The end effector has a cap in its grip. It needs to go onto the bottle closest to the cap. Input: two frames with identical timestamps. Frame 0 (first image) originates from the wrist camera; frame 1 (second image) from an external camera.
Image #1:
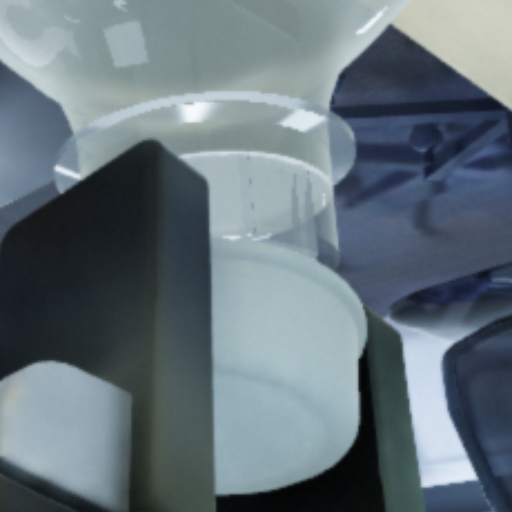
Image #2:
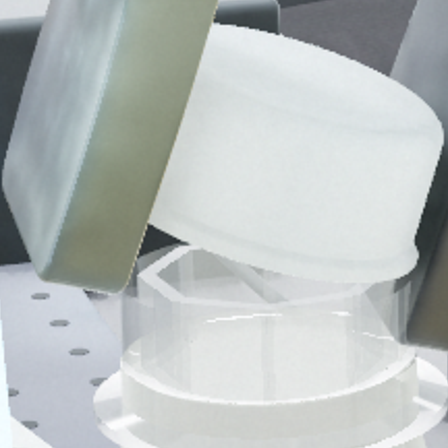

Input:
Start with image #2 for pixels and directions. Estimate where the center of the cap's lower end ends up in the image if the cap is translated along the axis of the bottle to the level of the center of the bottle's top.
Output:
[257, 269]
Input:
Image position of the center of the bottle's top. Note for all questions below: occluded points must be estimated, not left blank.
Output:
[266, 270]
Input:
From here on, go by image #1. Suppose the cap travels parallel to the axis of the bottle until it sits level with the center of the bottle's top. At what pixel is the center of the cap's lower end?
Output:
[212, 277]
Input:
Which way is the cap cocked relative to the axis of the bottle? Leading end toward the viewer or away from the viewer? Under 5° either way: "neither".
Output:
away
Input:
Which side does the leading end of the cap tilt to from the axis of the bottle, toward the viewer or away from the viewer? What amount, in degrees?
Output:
away, 19°
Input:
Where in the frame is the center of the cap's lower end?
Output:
[216, 328]
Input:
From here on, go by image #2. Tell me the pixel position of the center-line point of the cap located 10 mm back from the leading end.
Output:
[289, 102]
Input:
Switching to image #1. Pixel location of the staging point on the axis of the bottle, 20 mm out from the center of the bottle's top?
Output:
[227, 475]
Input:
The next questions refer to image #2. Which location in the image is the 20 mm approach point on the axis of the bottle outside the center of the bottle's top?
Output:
[257, 42]
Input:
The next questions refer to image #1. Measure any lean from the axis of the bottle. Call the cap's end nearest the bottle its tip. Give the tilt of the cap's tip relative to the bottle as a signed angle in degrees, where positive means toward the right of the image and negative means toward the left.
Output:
+5°
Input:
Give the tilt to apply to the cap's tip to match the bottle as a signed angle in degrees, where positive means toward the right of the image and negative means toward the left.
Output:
-5°
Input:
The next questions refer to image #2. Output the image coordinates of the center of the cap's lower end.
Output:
[255, 210]
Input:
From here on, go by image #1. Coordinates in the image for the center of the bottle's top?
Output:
[211, 274]
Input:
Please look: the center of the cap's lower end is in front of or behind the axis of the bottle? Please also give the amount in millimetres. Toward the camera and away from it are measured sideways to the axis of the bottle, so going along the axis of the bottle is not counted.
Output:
behind, 1 mm
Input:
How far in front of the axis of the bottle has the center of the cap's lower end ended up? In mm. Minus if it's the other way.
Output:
-1
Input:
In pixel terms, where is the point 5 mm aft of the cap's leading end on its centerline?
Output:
[214, 370]
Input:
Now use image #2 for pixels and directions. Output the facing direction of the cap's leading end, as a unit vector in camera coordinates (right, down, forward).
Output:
[-0.30, 0.92, 0.27]
